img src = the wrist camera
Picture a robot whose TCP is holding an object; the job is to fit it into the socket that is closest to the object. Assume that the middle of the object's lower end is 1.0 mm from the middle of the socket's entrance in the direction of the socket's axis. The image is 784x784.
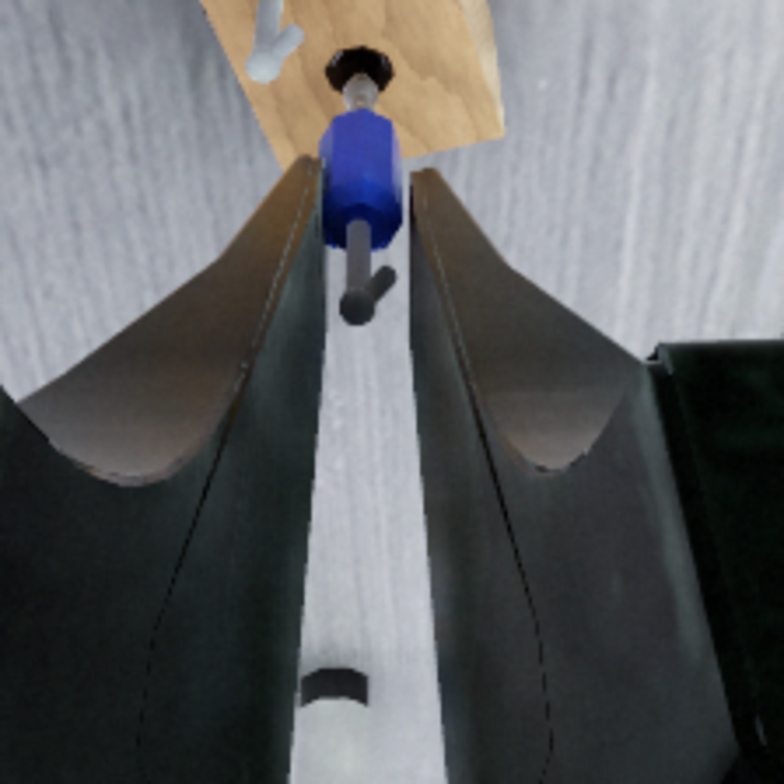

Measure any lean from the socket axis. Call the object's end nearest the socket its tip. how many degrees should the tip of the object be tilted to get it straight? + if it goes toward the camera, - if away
+17°
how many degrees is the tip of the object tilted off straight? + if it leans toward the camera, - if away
-17°
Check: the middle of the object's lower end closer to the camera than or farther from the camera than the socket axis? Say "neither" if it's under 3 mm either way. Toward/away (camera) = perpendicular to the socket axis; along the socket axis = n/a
neither
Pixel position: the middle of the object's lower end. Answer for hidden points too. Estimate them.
(361, 77)
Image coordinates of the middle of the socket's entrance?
(359, 72)
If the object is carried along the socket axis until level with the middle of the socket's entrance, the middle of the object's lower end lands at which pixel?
(361, 72)
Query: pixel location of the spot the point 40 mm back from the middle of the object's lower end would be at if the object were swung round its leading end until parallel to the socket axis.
(357, 341)
